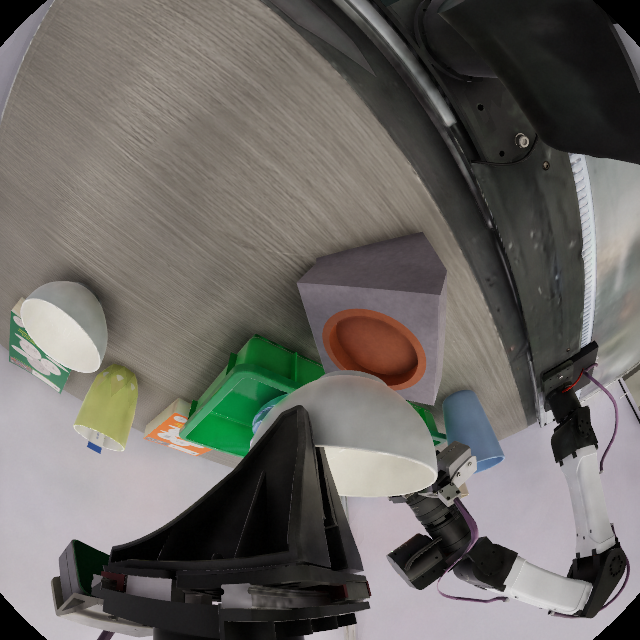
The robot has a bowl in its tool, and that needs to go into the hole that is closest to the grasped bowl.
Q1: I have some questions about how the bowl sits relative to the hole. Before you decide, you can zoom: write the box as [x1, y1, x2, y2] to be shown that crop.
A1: [220, 240, 470, 490]
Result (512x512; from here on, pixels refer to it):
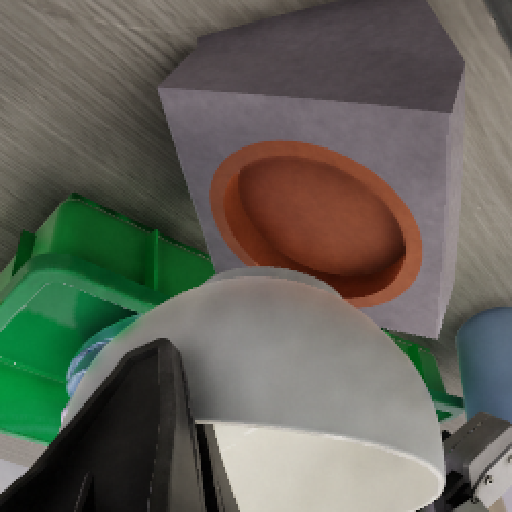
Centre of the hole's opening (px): [310, 233]
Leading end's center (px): [270, 309]
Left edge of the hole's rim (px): [225, 189]
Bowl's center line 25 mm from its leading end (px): [262, 371]
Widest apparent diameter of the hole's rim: 193 px
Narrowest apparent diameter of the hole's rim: 126 px
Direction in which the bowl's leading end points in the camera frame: [0.17, -0.70, 0.70]
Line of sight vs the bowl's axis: 59°
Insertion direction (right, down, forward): [0.47, -0.61, 0.64]
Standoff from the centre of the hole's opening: 40.5 mm
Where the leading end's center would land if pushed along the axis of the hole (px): [310, 233]
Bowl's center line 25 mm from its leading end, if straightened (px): [239, 364]
